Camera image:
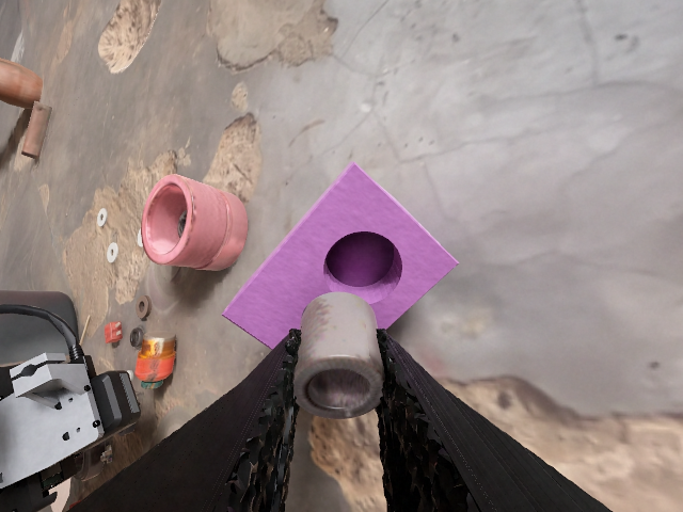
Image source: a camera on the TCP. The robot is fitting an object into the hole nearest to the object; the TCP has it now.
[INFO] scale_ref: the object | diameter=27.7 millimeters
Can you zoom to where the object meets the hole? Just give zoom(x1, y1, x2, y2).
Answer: zoom(190, 120, 460, 390)
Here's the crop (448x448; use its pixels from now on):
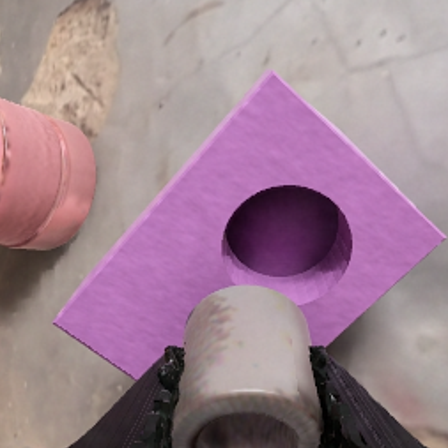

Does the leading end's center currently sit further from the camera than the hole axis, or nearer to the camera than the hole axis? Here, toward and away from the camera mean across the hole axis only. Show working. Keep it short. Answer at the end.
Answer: Leading end at (246, 333), hole at (287, 248)
Gap along the axis ≈ 14.7 mm
Pushed straight in, it lands at (246, 302)
Its miss has a component of 48.9 px further from the camera
Scale that way ≈ 3.63 px/mm
Offset = 48.9 / 3.63 = 13.5 mm
Final answer: Further

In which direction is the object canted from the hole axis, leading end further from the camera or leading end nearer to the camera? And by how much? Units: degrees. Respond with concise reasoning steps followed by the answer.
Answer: If it were straight, the object would be seen about 32° from end-on
It's seen about 41° from end-on
Its tail end leans 41 - 32 = 9° further from the camera, so its leading end points nearer to the camera
Final answer: 9° nearer
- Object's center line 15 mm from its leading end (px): (246, 384)
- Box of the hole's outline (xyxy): [221, 185, 351, 306]
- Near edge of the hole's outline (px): (281, 185)
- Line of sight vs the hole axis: 22°
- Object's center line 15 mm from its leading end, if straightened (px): (246, 375)
